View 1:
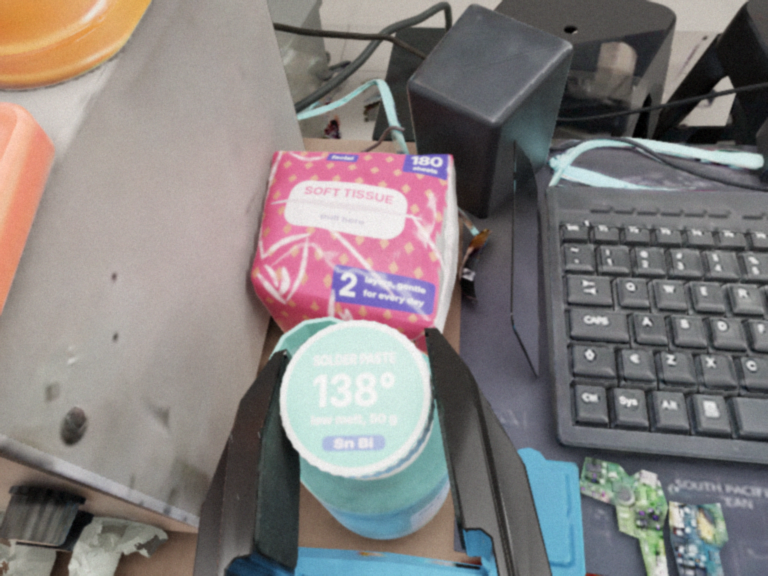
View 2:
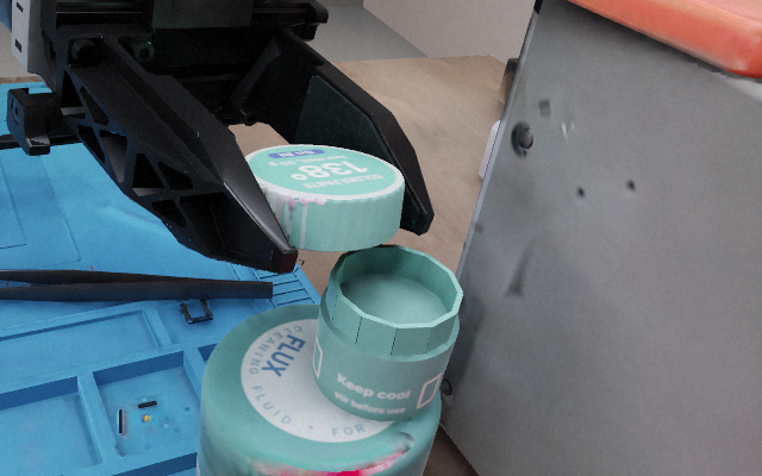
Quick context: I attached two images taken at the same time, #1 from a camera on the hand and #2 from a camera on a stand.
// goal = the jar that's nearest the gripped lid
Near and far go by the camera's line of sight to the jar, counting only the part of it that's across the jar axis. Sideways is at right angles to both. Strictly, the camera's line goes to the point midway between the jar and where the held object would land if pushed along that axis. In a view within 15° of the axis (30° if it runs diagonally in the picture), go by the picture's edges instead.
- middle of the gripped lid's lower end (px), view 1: [362, 401]
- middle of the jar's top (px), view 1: [321, 363]
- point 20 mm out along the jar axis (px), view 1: [308, 333]
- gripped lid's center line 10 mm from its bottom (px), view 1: [355, 395]
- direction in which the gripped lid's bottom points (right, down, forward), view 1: [0.13, 0.35, 0.93]
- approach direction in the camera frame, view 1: [0.07, 0.53, 0.85]
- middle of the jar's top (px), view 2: [397, 283]
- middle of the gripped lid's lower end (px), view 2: [318, 218]
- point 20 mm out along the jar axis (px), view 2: [414, 214]
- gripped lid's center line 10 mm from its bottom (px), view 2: [322, 177]
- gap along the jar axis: 11.9 mm
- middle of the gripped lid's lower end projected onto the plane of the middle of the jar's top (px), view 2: [312, 258]
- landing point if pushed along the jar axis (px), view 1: [367, 415]
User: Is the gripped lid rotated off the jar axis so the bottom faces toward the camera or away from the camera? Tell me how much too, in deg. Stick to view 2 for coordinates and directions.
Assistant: toward, 11 degrees
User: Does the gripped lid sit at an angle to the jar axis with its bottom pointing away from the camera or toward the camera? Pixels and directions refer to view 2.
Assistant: toward
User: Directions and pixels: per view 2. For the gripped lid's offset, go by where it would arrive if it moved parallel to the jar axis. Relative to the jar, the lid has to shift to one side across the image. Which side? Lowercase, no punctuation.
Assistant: right
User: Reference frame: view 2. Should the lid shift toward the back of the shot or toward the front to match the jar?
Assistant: Toward the front
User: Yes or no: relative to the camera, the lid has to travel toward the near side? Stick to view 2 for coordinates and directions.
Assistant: Yes
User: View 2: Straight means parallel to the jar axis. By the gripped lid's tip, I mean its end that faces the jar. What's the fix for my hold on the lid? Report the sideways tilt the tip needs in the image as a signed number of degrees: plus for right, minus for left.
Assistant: -4°
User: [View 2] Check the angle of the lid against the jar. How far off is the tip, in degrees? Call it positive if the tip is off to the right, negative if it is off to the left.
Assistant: +4°
